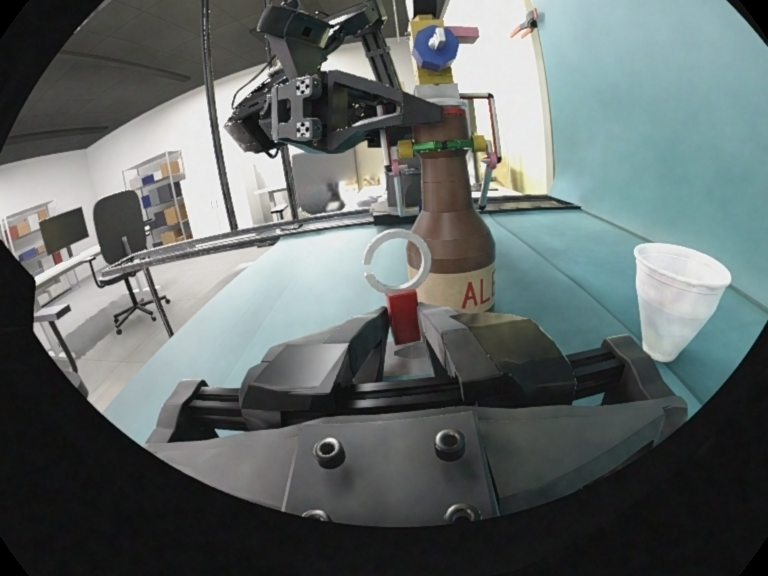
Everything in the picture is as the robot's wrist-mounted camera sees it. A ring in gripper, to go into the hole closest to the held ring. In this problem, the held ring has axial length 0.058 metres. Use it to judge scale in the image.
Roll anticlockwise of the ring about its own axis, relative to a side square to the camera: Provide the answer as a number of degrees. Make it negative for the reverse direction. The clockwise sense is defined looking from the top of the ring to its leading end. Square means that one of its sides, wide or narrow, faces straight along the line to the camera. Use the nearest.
8

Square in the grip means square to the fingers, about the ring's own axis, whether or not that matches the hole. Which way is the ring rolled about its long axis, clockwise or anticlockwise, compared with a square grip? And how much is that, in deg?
anticlockwise, 9°

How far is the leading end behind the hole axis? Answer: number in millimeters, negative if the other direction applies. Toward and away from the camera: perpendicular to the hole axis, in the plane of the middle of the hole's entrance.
8.2

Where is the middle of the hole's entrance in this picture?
(422, 350)

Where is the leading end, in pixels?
(406, 338)

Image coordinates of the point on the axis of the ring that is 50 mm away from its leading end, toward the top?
(395, 246)

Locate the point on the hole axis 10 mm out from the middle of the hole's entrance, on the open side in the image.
(421, 334)

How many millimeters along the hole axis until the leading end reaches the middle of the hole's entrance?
2.8 mm

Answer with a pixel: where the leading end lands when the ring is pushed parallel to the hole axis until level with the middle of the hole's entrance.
(406, 343)
